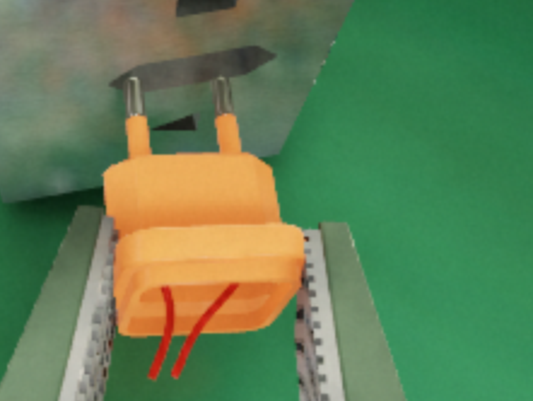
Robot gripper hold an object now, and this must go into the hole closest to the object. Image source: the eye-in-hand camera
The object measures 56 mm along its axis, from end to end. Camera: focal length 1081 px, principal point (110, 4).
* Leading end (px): (176, 79)
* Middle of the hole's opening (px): (193, 70)
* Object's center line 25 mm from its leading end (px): (191, 196)
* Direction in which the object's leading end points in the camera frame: [-0.08, -0.83, 0.55]
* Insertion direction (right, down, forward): [-0.18, -0.89, 0.42]
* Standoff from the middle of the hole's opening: 2.3 mm
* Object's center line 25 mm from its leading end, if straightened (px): (203, 201)
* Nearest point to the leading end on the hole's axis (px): (195, 80)
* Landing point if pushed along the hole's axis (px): (173, 68)
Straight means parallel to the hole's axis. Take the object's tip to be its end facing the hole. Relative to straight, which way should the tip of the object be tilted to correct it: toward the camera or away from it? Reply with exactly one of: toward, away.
toward
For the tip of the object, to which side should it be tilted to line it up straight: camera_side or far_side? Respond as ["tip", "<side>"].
["tip", "camera_side"]
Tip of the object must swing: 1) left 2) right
1
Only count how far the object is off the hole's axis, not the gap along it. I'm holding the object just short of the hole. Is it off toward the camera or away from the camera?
It's off toward the camera.
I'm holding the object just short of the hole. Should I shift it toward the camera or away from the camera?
I should shift it away from the camera.
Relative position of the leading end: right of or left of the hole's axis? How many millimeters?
Left, 3.7 mm
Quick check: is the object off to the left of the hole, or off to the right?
It's off to the left.
